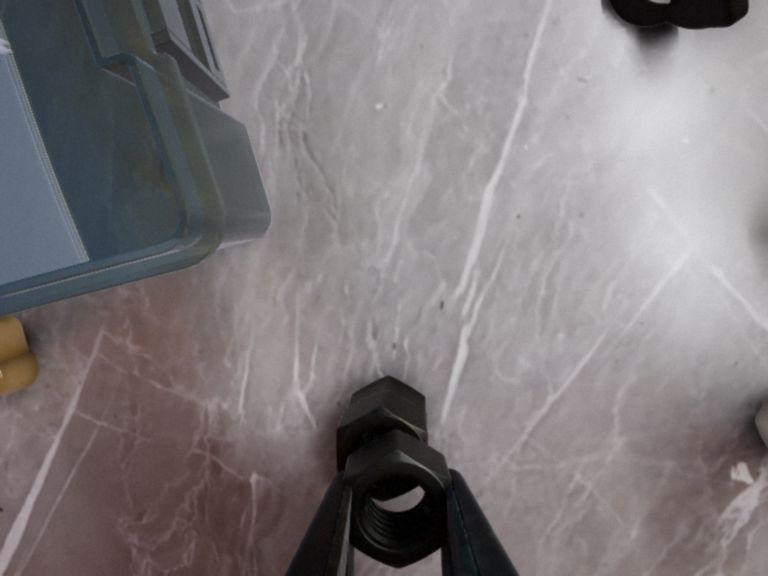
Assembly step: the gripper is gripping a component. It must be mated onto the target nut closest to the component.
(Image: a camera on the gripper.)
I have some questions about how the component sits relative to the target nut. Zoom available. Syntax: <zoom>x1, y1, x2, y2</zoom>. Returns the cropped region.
<zoom>310, 326, 560, 576</zoom>
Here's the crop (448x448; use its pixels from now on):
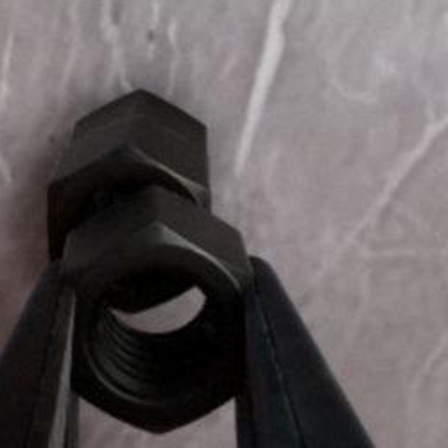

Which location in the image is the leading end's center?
(155, 277)

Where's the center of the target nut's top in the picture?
(127, 235)

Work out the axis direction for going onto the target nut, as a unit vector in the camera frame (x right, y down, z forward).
[0.09, -0.15, 0.98]

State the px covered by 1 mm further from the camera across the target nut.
6.5

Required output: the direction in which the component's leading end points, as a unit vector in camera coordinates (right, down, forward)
[0.01, -0.06, 1.00]

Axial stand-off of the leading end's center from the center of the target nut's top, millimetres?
4.1 mm

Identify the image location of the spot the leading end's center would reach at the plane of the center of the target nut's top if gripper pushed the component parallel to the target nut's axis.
(156, 259)

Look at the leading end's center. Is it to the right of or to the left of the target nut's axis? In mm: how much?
4.5 mm right

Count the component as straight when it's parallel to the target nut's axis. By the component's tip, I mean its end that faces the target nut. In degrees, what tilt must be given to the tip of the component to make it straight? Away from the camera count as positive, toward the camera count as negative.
-6°

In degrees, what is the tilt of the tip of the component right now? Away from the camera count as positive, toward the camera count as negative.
+6°

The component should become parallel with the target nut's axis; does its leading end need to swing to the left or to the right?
right

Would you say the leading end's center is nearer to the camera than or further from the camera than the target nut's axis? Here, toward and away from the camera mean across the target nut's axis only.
further

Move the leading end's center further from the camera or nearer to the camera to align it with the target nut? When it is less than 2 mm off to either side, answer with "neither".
nearer
